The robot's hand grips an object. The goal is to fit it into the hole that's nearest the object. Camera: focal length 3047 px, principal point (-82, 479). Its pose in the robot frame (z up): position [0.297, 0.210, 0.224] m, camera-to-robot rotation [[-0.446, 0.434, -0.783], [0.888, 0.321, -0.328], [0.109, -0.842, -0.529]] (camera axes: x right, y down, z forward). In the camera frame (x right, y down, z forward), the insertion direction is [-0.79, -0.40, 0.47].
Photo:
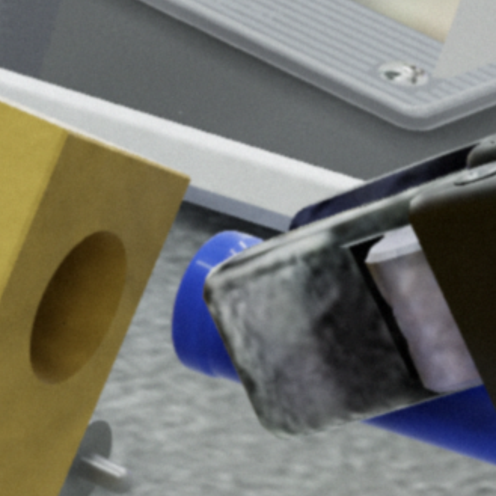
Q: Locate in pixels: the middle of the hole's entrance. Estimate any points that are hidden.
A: (78, 307)
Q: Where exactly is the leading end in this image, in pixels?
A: (207, 298)
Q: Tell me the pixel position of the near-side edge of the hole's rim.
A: (43, 293)
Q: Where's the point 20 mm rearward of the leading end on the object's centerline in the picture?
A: (354, 346)
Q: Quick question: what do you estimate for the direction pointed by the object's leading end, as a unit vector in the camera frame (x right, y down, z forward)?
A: [-0.80, -0.30, 0.52]
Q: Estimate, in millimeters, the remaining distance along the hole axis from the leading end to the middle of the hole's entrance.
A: 9.6 mm
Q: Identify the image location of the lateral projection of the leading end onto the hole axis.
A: (146, 338)
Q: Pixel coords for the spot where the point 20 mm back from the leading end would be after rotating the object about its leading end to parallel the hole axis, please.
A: (351, 363)
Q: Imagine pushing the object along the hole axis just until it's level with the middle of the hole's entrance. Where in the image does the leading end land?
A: (140, 269)
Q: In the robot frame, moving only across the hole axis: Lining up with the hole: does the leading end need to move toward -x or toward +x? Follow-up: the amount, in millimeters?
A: 12.7 mm +x
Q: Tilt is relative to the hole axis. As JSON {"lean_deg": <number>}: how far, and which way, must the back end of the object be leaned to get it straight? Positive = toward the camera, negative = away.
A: {"lean_deg": -3}
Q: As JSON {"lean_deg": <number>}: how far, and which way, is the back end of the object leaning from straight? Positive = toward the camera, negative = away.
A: {"lean_deg": 3}
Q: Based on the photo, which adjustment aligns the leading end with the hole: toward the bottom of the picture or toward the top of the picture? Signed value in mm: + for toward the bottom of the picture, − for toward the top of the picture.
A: 7.1
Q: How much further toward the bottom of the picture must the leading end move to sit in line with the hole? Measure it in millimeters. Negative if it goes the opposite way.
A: 7.1
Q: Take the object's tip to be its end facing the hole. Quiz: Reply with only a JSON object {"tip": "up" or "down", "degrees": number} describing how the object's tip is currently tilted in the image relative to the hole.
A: {"tip": "down", "degrees": 5}
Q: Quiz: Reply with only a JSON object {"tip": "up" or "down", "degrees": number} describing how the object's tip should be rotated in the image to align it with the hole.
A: {"tip": "up", "degrees": 5}
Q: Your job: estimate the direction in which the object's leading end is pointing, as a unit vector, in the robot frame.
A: [-0.18, -0.98, -0.11]
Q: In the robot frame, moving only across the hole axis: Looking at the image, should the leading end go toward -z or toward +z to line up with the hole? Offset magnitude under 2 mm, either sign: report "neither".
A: neither
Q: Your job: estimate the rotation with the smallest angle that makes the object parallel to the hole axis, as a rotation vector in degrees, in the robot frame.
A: [-6, 1, 0]
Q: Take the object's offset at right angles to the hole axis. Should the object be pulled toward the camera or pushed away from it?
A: pulled
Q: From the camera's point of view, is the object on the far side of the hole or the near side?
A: The far side
